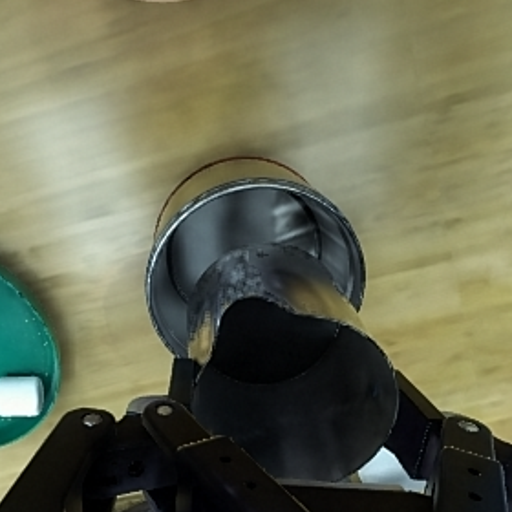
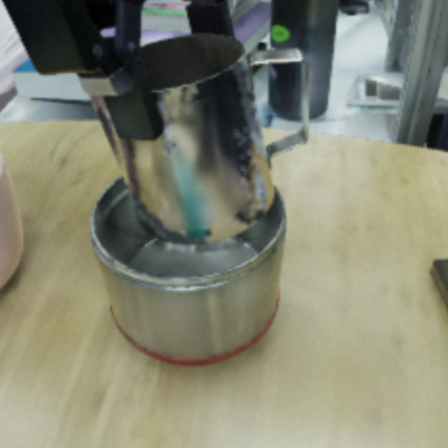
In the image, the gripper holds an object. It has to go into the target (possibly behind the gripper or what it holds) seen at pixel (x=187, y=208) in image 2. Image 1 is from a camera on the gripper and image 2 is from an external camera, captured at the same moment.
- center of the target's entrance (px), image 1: [255, 296]
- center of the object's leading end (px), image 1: [264, 319]
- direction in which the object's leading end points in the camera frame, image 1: [0.02, -0.38, 0.92]
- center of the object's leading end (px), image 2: [203, 197]
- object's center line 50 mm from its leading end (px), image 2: [186, 122]
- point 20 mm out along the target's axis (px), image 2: [184, 180]
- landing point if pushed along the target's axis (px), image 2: [204, 208]
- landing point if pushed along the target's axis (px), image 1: [261, 312]

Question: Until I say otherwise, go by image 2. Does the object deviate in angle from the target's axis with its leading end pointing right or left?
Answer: right

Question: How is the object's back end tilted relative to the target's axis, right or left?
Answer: left
